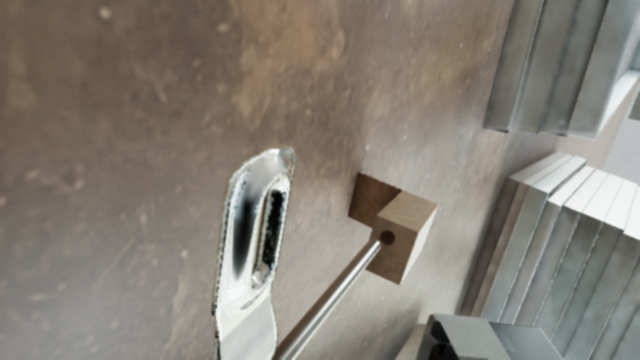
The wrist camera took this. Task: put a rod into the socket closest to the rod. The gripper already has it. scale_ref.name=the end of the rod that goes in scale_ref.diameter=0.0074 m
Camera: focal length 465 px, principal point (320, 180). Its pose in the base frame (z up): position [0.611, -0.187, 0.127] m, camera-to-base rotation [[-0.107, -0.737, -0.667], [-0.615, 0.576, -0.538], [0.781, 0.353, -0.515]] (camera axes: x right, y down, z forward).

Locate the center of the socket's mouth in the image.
(387, 237)
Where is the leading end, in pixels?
(374, 244)
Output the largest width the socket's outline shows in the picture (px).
16 px
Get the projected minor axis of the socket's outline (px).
14 px
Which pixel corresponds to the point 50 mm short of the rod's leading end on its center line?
(339, 288)
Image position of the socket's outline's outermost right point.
(395, 238)
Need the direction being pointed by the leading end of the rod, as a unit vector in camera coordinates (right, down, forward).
[0.41, -0.26, 0.87]
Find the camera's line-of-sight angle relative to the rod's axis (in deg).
29°
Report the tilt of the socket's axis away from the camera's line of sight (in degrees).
26°
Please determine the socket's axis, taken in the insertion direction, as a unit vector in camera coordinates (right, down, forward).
[0.41, -0.22, 0.89]
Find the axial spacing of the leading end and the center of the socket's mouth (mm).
16.4 mm
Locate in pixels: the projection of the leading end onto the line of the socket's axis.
(378, 247)
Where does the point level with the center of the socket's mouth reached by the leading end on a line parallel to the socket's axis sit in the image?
(383, 234)
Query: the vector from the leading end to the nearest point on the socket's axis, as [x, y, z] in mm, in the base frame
[-1.2, 0.0, 2.5]
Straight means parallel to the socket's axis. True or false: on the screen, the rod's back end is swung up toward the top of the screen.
False
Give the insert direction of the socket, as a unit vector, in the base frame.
[-0.47, -0.85, -0.21]
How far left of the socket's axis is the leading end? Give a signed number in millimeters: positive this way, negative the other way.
2.3
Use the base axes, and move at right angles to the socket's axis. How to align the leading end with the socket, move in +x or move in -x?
-x
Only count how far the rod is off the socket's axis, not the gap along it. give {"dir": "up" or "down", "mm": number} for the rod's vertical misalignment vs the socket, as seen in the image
{"dir": "up", "mm": 1.6}
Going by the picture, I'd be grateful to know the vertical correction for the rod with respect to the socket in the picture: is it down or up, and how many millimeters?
Down, 1.6 mm
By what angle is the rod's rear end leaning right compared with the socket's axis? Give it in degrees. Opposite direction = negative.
0
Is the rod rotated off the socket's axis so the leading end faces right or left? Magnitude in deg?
0°
